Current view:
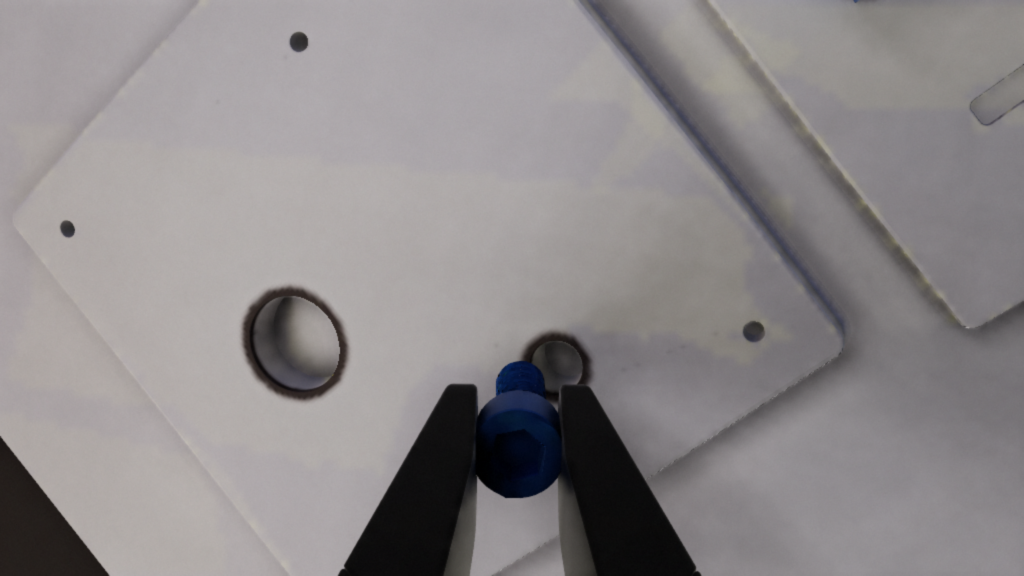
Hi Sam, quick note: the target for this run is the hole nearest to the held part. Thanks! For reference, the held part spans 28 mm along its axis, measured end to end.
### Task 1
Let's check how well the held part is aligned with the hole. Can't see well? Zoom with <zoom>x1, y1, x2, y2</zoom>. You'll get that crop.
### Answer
<zoom>370, 240, 650, 520</zoom>
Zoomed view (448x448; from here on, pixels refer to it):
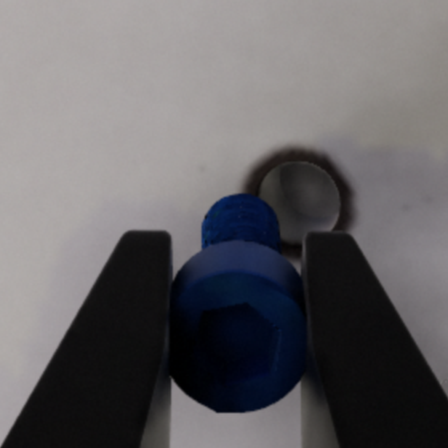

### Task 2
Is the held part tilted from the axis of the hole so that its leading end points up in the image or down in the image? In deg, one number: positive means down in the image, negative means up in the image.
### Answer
0.0

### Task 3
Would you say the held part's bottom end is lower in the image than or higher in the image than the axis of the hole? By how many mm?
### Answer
0.5 mm lower

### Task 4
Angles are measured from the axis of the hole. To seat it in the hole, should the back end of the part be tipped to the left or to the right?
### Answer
left

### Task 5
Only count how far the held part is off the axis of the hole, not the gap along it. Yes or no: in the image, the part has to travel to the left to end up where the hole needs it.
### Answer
No

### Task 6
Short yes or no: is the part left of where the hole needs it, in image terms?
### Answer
Yes
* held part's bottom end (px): [240, 229]
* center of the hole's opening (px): [297, 205]
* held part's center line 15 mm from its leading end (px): [239, 284]
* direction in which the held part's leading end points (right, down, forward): [0.02, -0.23, 0.97]
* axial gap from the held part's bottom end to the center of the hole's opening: 7.7 mm
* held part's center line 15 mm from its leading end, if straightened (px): [195, 281]
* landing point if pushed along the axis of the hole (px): [260, 205]
